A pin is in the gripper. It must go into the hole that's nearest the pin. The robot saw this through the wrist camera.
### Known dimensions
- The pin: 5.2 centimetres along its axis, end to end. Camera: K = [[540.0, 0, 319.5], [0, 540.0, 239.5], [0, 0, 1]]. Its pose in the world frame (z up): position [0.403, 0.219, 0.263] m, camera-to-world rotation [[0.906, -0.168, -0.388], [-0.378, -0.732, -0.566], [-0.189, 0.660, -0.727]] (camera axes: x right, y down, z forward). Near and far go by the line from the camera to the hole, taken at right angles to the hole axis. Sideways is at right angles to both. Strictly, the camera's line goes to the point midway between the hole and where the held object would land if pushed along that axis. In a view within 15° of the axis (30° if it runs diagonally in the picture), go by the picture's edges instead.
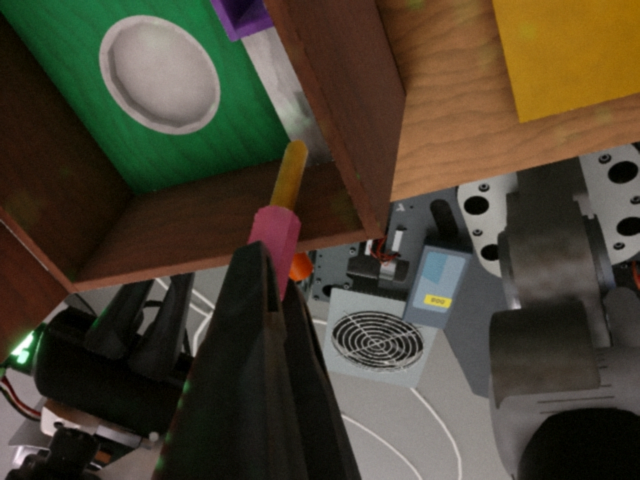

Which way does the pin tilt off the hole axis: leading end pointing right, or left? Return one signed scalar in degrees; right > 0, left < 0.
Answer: -5
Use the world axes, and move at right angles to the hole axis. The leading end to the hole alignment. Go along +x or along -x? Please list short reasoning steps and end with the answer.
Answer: Move right ≈ -0.7 mm, along [0.73, -0.69, 0.00]
Move to the far side ≈ -9.6 mm, along [-0.69, -0.73, 0.00]
x: -0.7 × 0.73 + -9.6 × -0.69 = 6.1 mm
Answer: +x
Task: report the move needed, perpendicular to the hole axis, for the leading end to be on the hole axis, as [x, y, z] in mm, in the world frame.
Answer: [6.1, 7.4, 0.0]
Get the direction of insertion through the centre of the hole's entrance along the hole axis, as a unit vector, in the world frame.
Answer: [0.00, 0.00, -1.00]
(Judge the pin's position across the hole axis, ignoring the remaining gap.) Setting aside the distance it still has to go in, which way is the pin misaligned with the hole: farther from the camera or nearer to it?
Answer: Farther
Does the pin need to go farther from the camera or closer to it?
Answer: Closer to the camera, by 9.6 mm.
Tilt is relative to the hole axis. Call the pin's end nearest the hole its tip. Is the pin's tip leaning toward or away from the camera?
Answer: It's leaning toward the camera.
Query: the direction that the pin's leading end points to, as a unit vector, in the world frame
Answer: [0.03, 0.15, -0.99]
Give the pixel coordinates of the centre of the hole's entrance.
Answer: (313, 101)
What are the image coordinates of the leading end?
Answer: (298, 143)
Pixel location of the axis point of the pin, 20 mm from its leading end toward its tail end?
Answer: (285, 193)
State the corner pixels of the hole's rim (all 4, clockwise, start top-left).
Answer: (294, 92), (321, 84), (332, 110), (306, 117)
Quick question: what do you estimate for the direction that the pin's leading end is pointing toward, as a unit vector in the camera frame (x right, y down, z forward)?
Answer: [0.15, -0.77, 0.62]
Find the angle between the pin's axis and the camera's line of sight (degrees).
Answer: 42°
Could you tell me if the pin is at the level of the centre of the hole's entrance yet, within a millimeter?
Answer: No
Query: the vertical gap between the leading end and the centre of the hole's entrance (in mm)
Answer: 7.8 mm
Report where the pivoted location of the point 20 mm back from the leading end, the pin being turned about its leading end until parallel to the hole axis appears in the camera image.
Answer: (281, 184)
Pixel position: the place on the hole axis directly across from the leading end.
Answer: (308, 115)
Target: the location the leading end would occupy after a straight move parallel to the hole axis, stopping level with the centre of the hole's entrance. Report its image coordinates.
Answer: (304, 129)
